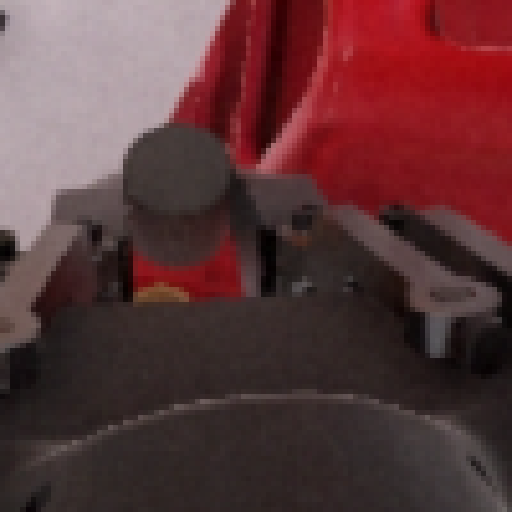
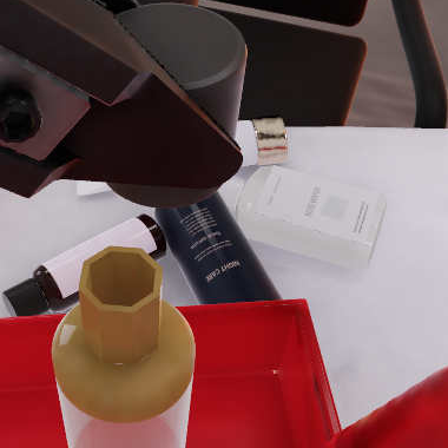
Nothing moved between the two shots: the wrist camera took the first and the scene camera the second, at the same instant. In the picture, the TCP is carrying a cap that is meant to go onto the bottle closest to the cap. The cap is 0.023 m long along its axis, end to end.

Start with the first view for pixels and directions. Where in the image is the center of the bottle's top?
(160, 317)
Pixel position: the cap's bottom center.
(177, 224)
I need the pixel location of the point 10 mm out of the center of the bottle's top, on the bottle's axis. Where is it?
(160, 300)
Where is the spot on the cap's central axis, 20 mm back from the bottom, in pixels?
(178, 175)
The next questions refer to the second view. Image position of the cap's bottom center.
(163, 163)
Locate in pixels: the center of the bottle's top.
(120, 277)
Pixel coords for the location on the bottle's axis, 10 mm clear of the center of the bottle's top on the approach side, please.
(119, 246)
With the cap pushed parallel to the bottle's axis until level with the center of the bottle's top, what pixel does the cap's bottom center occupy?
(159, 282)
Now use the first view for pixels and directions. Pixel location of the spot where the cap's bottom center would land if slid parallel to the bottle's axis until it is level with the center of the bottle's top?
(173, 289)
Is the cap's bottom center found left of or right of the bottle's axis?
Right
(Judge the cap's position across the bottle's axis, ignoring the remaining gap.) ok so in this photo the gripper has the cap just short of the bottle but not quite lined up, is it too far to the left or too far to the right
too far to the right
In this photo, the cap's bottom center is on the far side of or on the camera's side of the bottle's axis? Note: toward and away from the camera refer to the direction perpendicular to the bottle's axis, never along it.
Far side
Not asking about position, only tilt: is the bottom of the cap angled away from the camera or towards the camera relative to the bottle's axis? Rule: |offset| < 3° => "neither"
neither
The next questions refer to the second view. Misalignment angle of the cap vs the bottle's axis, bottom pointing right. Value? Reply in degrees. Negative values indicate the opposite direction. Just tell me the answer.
-1
